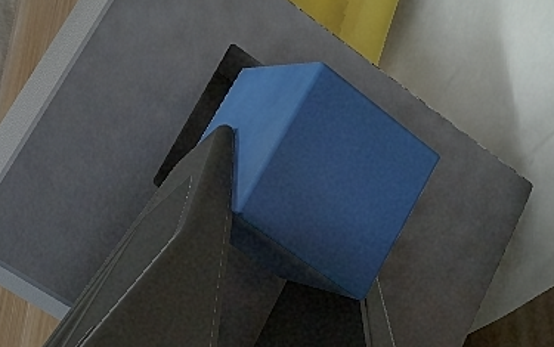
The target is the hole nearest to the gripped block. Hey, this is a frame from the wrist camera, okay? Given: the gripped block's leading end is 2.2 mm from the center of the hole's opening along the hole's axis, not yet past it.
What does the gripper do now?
Tilt the gripped block's tail end 6° up in the image, pivoting on its leading end. Shift the gripped block 3.0 mm up in the image and 1.0 mm away from the camera. Then slide it straight in.

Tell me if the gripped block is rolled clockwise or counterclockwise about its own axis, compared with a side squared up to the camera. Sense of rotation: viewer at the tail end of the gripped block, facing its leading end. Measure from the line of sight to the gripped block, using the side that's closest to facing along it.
Clockwise
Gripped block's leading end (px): (261, 174)
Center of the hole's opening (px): (258, 156)
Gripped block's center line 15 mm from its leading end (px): (307, 178)
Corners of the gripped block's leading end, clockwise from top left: (242, 66), (352, 150), (280, 279), (162, 199)
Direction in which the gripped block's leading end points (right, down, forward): [-0.44, -0.02, 0.90]
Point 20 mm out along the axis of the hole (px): (316, 146)
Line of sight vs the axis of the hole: 26°
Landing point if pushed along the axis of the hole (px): (256, 174)
